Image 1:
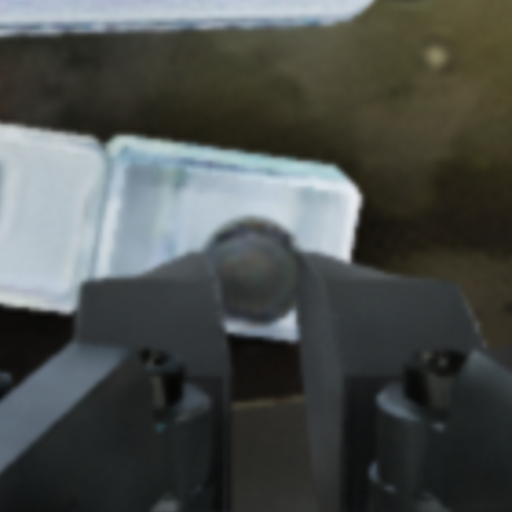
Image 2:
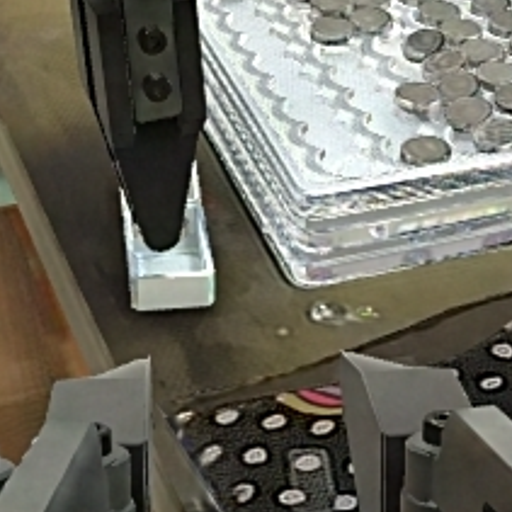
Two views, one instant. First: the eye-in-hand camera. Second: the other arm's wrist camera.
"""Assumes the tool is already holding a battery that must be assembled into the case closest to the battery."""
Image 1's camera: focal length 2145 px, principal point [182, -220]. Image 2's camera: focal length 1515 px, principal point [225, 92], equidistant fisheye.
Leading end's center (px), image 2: [163, 235]
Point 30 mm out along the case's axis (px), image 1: [284, 323]
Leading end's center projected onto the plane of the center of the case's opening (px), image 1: [245, 259]
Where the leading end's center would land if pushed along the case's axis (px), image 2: [164, 246]
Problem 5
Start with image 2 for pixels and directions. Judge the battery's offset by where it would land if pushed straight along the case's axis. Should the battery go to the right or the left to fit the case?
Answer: It should go to the right.
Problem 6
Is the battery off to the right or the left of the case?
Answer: It's off to the left.
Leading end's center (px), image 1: [251, 266]
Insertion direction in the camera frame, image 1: [-0.16, -0.02, 0.99]
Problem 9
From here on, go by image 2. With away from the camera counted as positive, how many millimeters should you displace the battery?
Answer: 2 mm
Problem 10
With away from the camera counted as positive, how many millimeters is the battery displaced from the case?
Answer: -2 mm
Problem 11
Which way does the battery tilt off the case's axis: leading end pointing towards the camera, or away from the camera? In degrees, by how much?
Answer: 7° towards
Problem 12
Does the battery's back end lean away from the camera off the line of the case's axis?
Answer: Yes
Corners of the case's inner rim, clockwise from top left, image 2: [129, 211], [196, 206], [208, 271], [136, 275]
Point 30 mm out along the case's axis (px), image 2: [164, 124]
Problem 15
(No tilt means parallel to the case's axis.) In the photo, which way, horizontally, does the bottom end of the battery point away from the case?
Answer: Right
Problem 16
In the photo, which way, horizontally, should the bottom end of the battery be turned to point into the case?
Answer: Left
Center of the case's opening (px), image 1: [226, 247]
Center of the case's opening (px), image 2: [167, 240]
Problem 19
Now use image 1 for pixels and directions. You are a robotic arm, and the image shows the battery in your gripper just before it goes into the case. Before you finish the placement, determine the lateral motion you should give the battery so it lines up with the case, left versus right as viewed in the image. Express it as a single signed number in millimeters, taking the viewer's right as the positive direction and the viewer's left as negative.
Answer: -2 mm
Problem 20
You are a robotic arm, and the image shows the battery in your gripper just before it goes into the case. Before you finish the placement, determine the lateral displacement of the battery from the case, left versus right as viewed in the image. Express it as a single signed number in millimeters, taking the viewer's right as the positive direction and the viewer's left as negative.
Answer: +2 mm
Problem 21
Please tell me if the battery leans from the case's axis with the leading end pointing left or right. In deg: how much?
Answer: 8° right
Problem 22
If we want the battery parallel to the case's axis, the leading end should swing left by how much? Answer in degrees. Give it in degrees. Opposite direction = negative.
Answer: 8
